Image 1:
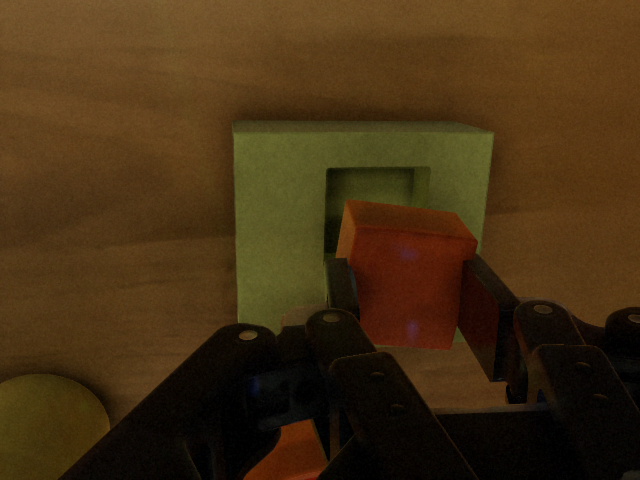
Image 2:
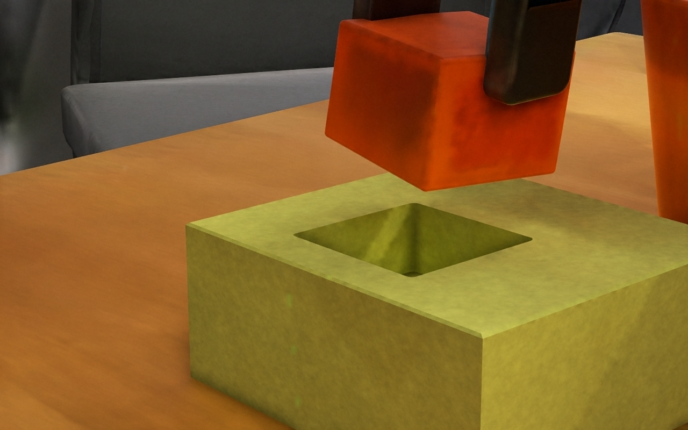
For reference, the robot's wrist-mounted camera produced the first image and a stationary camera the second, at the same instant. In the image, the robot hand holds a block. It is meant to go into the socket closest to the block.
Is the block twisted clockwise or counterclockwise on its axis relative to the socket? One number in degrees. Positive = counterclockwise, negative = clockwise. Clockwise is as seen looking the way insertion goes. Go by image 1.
-7
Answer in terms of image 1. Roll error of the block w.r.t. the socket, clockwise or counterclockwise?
Clockwise
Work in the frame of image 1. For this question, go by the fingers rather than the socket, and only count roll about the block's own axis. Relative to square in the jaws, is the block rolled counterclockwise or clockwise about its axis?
Clockwise
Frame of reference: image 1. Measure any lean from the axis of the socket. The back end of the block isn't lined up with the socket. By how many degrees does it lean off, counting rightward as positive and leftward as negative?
-7°
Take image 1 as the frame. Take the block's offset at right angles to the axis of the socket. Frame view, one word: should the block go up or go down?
up
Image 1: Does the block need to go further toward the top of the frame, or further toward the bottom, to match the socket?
Further toward the top
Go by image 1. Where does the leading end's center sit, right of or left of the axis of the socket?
Right
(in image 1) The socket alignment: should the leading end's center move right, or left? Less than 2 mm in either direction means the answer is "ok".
ok
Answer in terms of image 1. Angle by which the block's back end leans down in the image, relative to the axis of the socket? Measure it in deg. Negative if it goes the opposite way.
+2
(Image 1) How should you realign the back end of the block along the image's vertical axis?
Tilt it up
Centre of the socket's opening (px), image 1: (376, 218)
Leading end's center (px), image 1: (391, 256)
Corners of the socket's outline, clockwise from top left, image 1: (325, 167), (431, 166), (422, 265), (323, 269)
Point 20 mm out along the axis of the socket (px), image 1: (392, 235)
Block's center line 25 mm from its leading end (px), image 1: (404, 287)
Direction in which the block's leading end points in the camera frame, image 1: [-0.04, -0.35, 0.94]
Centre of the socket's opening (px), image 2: (412, 236)
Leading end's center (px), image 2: (438, 155)
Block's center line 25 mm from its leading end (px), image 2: (453, 45)
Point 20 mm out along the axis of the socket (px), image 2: (413, 148)
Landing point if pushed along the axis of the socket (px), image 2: (437, 227)
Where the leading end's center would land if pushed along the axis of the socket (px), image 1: (378, 241)
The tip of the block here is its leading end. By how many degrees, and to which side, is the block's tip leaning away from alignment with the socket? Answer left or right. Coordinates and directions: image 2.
6 degrees, left
